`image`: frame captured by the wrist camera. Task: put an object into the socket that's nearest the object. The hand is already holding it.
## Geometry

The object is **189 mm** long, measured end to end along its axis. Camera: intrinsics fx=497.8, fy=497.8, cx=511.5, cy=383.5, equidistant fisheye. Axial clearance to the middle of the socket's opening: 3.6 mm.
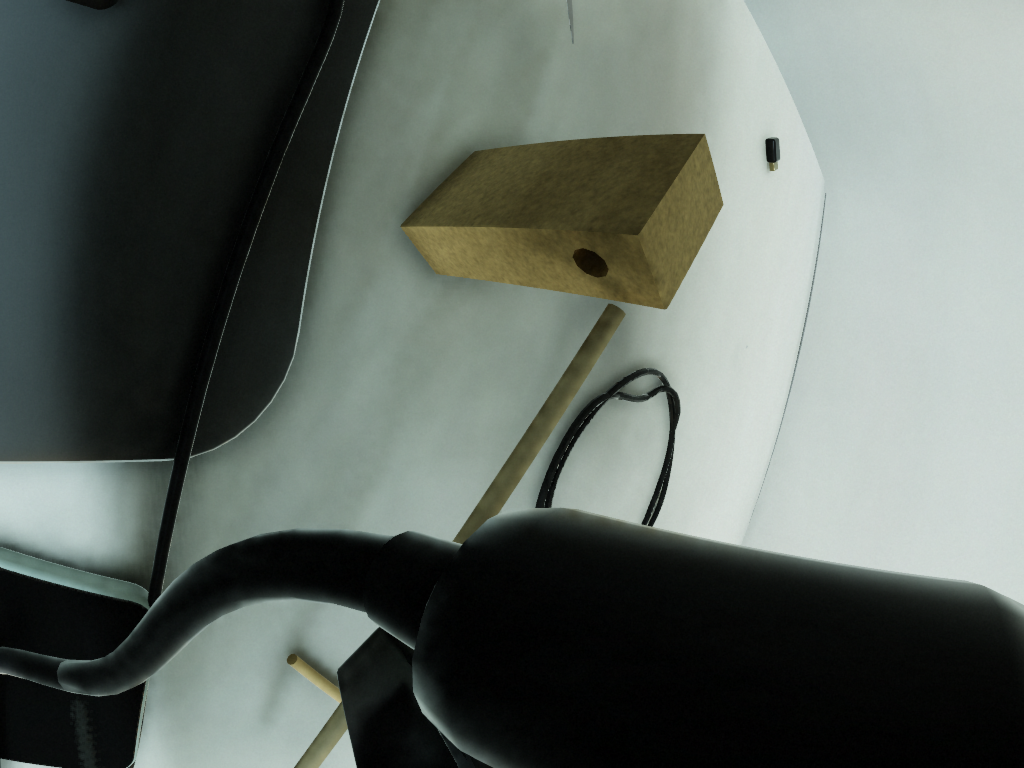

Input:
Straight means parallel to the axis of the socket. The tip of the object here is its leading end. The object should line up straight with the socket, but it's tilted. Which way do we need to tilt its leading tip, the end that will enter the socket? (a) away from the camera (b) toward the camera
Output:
a
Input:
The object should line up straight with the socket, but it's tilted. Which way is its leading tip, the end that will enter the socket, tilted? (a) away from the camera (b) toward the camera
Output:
b
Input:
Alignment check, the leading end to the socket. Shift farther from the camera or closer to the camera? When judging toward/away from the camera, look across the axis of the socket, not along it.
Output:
closer
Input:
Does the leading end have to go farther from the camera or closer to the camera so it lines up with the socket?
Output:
closer
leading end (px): (616, 309)
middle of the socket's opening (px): (590, 263)
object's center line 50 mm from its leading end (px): (483, 515)
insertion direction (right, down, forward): [0.55, -0.78, 0.30]
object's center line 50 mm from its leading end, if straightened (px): (478, 519)
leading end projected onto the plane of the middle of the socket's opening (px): (624, 297)
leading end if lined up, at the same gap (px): (581, 275)
